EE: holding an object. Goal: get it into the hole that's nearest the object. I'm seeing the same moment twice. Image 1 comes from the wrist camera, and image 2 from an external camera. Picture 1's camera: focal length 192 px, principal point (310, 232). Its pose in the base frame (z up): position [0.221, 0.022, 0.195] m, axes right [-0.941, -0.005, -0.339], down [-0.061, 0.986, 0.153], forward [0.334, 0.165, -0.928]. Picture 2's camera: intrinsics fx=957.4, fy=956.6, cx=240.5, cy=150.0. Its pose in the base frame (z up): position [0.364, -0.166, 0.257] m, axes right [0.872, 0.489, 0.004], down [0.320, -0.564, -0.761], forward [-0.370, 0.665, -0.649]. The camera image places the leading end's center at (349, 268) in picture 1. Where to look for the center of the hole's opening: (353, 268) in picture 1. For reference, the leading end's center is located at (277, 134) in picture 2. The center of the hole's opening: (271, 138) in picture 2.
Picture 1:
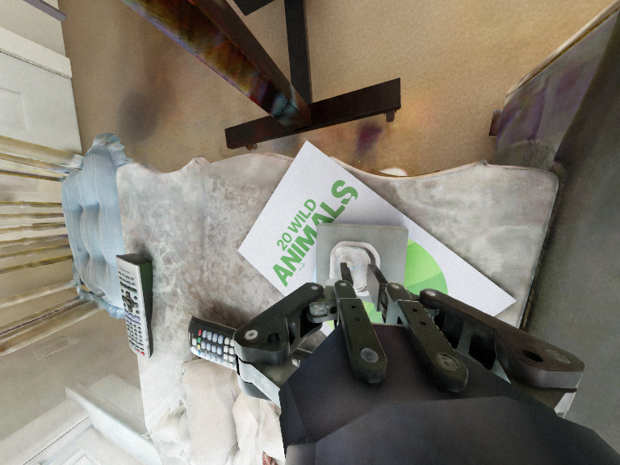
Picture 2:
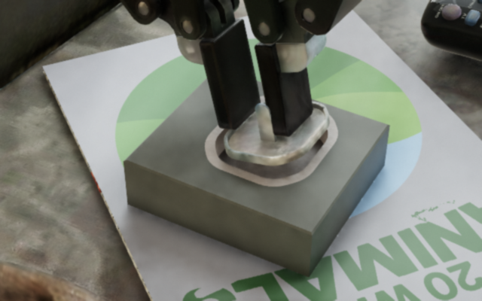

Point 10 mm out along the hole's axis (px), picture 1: (352, 272)
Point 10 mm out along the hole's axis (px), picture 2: (272, 117)
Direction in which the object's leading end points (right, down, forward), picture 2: [0.18, 0.83, 0.53]
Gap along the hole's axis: 4.5 mm
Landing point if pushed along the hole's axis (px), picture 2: (277, 143)
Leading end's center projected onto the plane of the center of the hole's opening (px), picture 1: (350, 266)

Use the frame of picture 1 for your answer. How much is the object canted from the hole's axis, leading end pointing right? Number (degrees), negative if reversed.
-13

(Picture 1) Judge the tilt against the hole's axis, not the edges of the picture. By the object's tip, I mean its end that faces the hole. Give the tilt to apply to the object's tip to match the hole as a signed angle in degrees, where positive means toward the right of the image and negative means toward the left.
+13°

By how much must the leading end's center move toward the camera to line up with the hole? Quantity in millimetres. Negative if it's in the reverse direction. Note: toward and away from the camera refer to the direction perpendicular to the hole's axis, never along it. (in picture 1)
-0.6

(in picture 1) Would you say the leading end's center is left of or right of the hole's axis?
Left

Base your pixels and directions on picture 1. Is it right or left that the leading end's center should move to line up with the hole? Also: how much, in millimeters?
Right, 3.6 mm

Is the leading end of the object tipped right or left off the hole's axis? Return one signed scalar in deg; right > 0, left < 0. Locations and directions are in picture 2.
11

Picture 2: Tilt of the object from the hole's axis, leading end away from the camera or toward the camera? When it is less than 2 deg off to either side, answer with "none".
Toward

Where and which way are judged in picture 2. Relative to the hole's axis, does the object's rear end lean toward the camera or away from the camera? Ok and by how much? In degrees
Away, 7 deg
